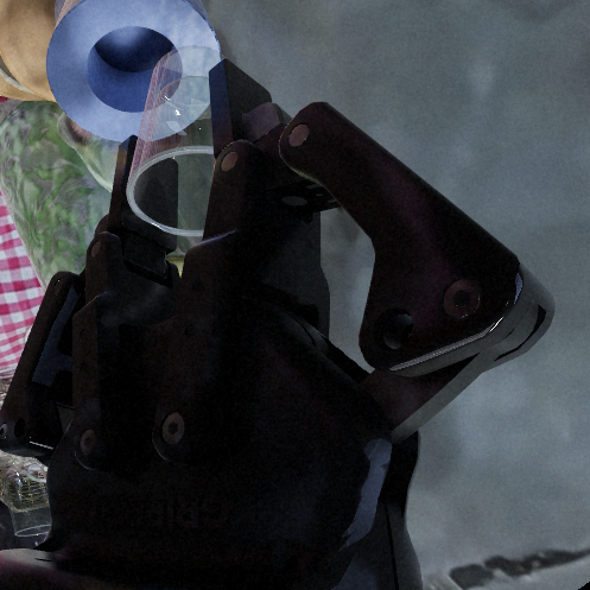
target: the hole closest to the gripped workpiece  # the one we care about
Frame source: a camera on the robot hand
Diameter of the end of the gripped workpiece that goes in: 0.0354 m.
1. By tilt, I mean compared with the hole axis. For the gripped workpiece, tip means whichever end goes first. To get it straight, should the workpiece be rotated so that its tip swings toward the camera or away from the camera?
Away from the camera
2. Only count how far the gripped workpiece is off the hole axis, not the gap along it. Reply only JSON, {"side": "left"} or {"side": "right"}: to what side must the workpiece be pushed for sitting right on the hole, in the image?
{"side": "left"}
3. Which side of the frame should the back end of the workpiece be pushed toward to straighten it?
Right
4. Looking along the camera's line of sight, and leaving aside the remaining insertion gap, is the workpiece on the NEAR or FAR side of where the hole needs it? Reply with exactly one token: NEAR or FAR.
FAR
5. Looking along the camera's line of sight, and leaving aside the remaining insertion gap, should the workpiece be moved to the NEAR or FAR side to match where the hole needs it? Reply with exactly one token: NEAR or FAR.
NEAR
